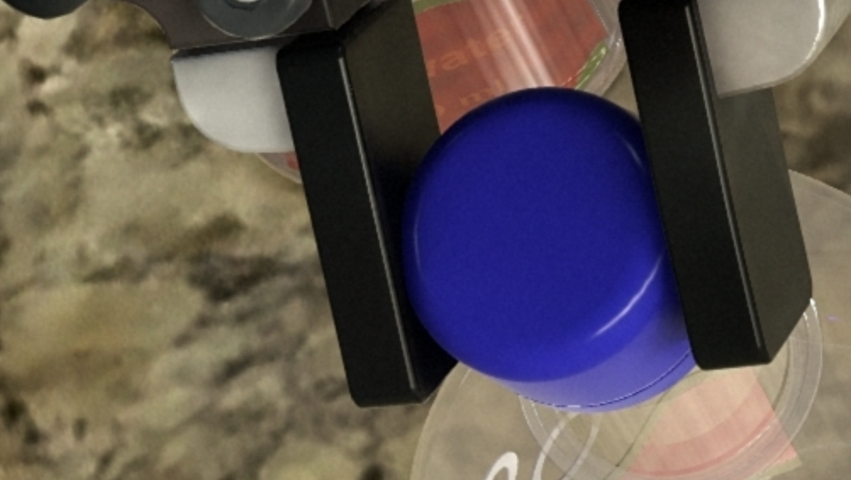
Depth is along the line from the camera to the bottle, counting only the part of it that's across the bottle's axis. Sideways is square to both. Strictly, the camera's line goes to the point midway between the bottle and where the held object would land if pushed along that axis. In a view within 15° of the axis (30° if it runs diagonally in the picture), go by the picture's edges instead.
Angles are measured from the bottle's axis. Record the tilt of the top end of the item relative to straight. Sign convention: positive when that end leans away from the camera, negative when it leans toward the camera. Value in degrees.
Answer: -4.4°
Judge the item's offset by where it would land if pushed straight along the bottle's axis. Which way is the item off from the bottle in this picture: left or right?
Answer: left
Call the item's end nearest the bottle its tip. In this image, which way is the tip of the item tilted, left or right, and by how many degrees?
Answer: Right, 11.6 degrees
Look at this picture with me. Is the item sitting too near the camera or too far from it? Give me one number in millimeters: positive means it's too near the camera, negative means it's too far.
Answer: -3 mm
